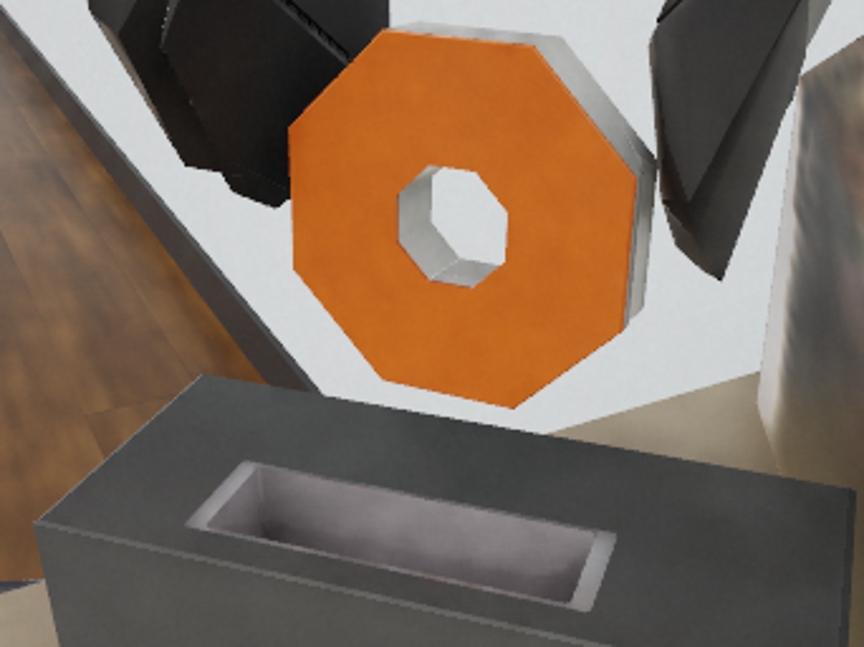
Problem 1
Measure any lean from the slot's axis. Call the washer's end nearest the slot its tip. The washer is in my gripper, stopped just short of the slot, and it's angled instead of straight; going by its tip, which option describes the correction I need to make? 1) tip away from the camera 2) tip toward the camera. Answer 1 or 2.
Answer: 1
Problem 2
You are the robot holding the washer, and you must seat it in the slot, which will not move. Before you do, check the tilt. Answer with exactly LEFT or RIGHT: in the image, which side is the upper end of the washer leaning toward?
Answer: RIGHT
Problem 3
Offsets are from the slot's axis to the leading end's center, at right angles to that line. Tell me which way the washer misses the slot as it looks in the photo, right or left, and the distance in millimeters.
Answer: Right, 7 millimeters
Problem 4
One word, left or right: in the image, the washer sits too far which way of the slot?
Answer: right
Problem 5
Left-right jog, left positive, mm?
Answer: 7 mm
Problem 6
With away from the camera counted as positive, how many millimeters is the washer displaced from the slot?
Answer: 8 mm
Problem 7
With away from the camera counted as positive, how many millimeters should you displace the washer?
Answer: -8 mm
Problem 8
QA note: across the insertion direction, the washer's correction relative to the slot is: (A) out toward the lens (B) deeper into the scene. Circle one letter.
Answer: A
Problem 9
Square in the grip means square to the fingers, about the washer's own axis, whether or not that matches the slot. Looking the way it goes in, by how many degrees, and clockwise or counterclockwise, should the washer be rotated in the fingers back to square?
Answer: It should be rotated 6° counterclockwise back to square.
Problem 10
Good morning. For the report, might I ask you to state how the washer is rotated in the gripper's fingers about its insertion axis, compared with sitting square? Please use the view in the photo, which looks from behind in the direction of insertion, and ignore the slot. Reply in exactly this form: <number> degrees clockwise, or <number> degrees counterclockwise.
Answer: 6 degrees clockwise
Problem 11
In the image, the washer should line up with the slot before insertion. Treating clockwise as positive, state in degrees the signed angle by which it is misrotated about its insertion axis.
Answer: +5°
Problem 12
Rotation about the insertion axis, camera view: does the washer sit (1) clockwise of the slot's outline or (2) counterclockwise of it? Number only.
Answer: 1
